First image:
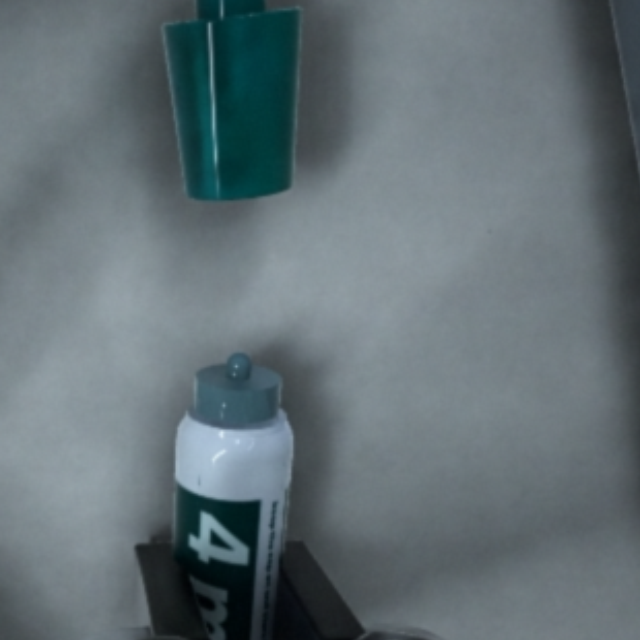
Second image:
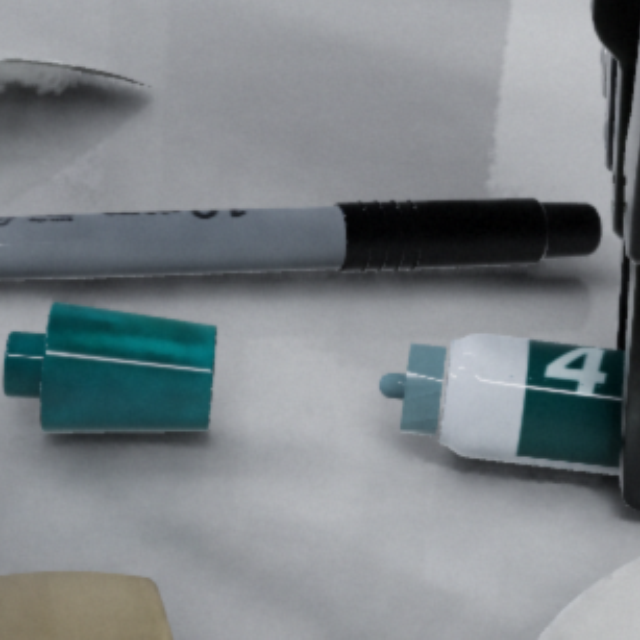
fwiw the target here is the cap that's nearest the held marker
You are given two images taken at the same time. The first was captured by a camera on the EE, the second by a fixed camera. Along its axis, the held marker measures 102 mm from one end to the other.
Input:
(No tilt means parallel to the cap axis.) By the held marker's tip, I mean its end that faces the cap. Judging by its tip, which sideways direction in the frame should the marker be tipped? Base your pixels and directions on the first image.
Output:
Left

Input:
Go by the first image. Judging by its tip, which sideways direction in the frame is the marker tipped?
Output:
Right

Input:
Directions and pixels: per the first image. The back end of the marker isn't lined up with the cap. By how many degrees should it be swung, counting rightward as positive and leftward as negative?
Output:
+6.0°

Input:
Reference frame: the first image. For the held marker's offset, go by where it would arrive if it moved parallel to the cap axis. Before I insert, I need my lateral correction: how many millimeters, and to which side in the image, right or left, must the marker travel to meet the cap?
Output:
0.9 mm, right

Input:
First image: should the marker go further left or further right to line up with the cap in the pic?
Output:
further right

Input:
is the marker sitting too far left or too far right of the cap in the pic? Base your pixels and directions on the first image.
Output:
too far left

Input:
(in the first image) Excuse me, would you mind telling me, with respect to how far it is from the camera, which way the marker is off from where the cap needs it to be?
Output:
Too near the camera

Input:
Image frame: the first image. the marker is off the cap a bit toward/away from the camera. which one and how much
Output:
toward, 1.6 mm

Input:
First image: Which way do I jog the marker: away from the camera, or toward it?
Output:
away
